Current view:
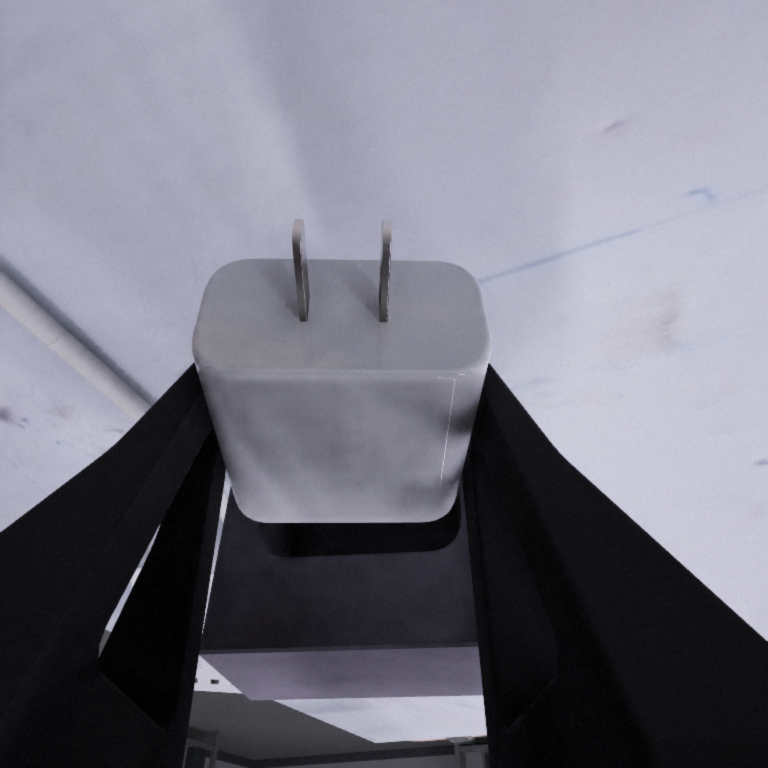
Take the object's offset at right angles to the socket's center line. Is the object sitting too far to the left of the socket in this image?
Yes
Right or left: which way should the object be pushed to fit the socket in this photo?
It should be pushed to the right.
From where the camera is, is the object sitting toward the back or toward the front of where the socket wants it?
front
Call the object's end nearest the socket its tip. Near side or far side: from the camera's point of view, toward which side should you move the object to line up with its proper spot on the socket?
Far side
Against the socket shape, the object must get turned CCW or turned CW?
CW
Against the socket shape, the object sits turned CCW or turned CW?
CCW
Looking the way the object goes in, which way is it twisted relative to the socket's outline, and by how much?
Counterclockwise, 1.5°
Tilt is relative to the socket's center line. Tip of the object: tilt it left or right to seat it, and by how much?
Right by 8.0°
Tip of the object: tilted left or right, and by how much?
Left by 8.0°
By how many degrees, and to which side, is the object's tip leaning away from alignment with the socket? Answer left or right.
8.0 degrees, left
